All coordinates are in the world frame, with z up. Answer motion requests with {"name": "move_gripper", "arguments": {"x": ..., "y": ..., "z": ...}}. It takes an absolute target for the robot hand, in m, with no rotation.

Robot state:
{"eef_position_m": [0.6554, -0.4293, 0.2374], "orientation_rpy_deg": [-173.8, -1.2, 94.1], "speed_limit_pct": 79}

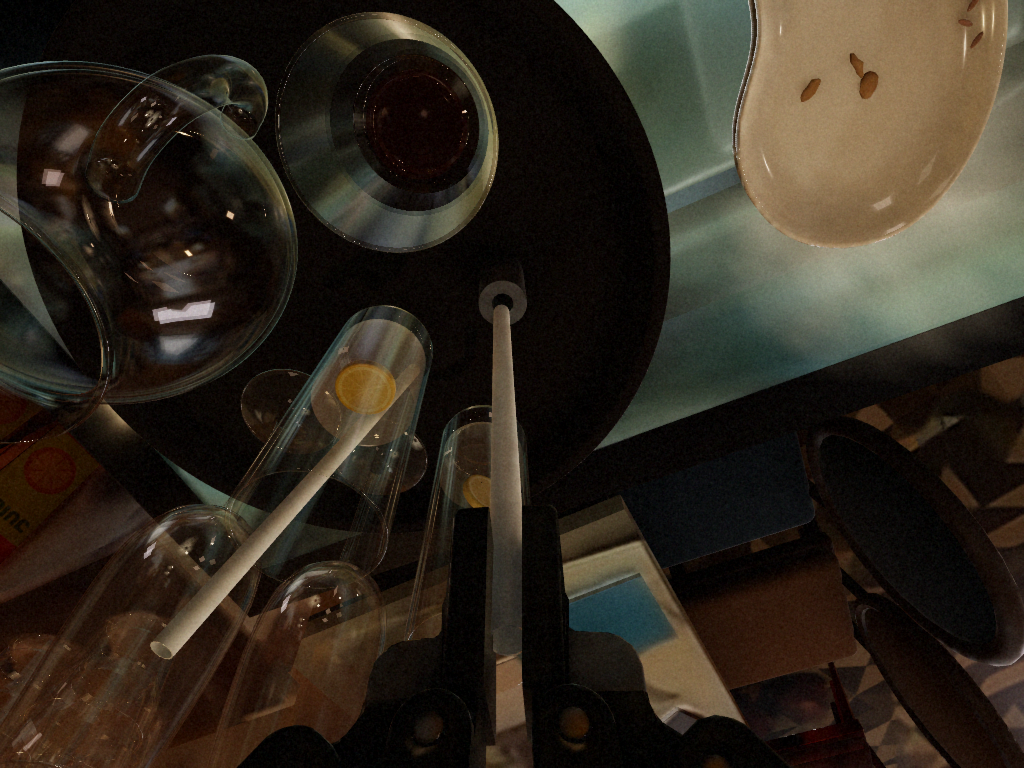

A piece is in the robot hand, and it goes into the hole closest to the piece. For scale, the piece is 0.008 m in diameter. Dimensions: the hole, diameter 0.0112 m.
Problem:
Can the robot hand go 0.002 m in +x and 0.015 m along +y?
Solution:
{"name": "move_gripper", "arguments": {"x": 0.6574, "y": -0.4143, "z": 0.2374}}
